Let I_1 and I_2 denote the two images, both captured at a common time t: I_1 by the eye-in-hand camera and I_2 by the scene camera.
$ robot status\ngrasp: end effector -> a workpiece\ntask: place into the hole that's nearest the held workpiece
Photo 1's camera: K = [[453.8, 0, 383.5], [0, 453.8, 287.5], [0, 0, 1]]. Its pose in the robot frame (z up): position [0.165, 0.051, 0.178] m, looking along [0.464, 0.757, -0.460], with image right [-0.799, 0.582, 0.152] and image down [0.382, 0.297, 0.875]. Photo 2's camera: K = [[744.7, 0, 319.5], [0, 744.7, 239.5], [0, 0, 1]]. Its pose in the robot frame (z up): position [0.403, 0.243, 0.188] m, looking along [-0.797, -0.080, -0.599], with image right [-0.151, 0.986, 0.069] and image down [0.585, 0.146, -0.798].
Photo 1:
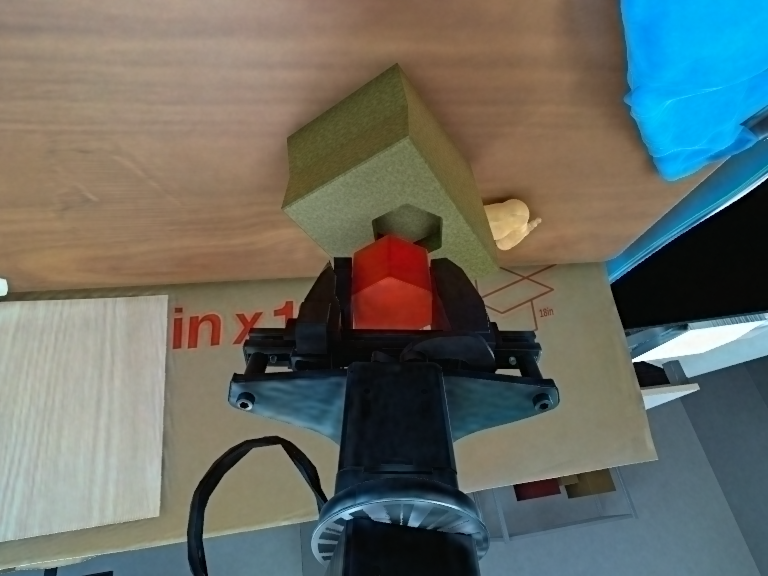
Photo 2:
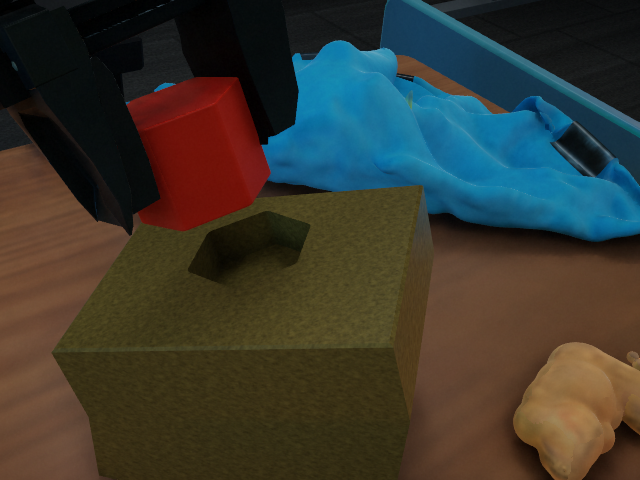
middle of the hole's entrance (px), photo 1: (407, 234)
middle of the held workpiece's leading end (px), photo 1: (391, 266)
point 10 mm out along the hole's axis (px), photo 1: (407, 249)
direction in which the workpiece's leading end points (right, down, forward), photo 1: [0.00, -0.68, 0.74]
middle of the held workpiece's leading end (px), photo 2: (207, 198)
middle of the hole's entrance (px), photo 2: (249, 247)
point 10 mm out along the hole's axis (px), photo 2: (239, 217)
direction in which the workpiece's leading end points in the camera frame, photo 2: [0.28, 0.84, 0.46]
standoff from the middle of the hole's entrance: 20.6 mm
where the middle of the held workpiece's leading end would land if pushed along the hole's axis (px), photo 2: (230, 261)
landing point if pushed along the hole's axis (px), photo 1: (391, 234)
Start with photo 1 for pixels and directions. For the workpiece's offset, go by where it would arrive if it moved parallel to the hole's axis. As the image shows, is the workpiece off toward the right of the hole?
No
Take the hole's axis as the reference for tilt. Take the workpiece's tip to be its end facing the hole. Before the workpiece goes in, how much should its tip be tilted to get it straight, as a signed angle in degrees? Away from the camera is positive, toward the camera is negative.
-6°
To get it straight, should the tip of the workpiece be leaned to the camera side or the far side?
Lean it 6° to the camera side.
